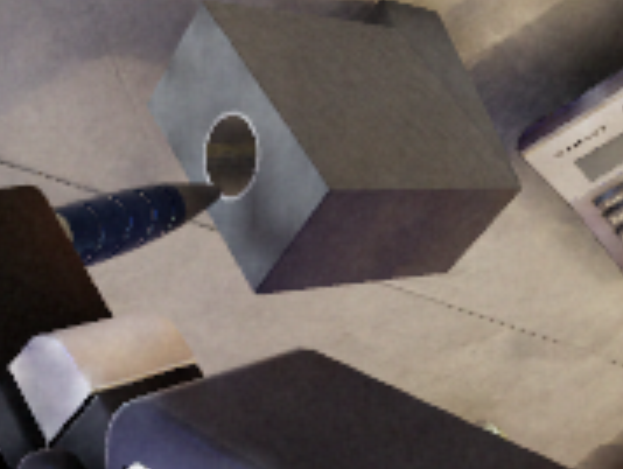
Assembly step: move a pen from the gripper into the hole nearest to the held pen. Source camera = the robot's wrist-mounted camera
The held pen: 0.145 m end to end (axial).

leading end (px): [215, 191]
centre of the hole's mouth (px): [230, 156]
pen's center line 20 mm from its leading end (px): [144, 214]
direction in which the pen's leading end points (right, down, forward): [0.57, -0.27, 0.78]
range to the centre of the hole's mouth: 18.3 cm
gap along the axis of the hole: 8 mm
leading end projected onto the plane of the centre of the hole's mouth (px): [249, 190]
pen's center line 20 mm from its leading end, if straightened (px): [124, 194]
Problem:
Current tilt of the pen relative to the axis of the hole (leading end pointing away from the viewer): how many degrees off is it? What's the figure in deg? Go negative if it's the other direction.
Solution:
14
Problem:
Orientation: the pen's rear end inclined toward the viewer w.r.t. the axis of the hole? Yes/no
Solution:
yes
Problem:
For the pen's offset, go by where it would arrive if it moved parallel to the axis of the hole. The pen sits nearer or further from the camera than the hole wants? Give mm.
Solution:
Nearer, 6 mm.
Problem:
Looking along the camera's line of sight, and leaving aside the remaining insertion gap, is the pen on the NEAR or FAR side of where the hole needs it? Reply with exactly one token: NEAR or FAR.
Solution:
NEAR
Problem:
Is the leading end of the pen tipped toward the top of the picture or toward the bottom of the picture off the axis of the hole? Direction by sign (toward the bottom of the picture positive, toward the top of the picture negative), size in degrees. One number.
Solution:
-10
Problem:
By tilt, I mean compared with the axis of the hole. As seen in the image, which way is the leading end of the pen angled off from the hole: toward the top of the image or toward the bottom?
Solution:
top
